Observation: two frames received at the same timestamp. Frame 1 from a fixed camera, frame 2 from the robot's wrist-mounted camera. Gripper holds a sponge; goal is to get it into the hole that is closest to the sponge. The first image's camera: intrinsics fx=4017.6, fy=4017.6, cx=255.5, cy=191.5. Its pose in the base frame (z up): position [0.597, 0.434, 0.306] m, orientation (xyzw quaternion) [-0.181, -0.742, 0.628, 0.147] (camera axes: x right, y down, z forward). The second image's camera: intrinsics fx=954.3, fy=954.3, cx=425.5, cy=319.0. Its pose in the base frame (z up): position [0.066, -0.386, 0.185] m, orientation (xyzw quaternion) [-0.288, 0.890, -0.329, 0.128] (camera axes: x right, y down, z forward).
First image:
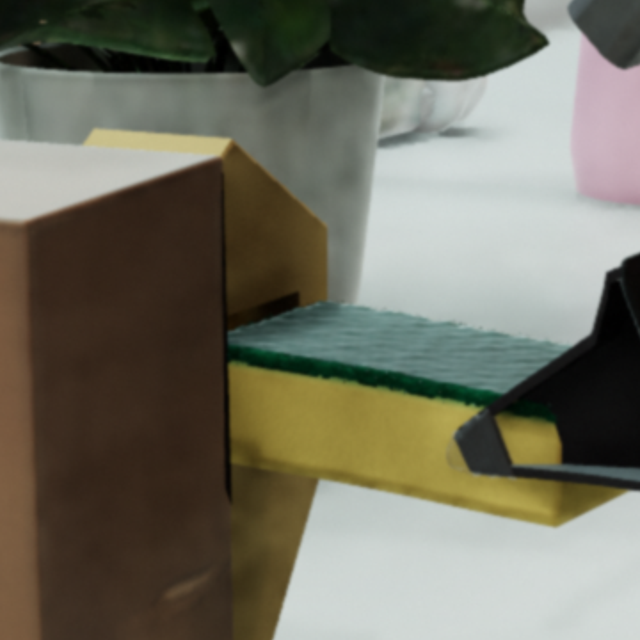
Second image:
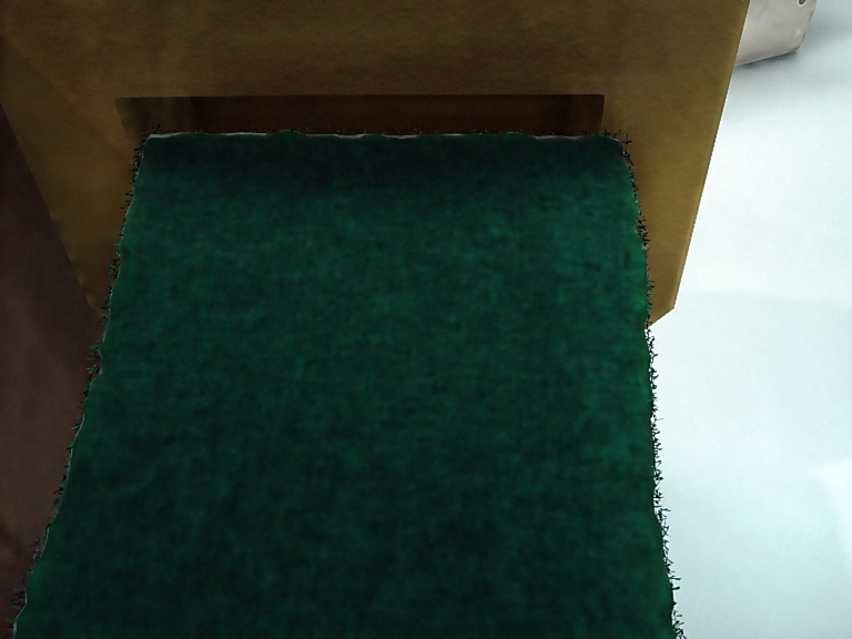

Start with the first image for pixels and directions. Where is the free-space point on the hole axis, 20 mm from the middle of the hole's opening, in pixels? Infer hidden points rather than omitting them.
[304, 381]

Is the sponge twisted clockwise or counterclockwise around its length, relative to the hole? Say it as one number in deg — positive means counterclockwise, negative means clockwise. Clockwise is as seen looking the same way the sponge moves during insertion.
-1

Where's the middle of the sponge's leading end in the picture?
[255, 372]

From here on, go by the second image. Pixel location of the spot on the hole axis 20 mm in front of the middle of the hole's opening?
[354, 271]

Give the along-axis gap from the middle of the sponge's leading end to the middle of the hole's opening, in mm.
3.7 mm

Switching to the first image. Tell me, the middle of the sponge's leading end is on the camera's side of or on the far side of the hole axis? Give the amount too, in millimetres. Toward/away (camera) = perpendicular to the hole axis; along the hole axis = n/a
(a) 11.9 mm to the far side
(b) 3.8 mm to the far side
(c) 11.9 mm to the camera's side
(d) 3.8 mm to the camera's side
b

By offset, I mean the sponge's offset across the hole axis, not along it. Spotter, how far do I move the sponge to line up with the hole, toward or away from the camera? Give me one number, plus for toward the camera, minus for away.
+3.8 mm

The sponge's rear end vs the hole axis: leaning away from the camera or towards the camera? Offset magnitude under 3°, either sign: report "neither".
neither

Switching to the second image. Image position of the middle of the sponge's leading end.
[388, 195]

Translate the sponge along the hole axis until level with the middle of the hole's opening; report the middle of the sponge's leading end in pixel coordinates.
[389, 179]

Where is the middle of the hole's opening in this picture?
[364, 179]

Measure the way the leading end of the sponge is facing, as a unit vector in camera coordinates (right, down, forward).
[0.03, -0.80, 0.60]

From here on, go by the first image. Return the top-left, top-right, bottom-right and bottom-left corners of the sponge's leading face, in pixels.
[194, 336], [320, 295], [312, 406], [187, 454]

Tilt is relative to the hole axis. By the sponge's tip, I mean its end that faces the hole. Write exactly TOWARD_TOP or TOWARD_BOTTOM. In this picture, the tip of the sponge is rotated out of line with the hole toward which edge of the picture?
TOWARD_TOP

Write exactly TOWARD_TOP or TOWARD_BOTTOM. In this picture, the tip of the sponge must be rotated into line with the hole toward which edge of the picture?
TOWARD_BOTTOM

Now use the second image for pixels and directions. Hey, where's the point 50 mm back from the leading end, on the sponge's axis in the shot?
[366, 491]

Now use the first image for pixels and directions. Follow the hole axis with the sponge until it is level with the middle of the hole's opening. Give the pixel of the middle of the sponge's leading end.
[242, 371]

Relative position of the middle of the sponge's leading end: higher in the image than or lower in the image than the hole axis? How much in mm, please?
Higher, 0.9 mm

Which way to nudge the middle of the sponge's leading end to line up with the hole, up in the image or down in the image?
Down

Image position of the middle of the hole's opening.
[235, 373]
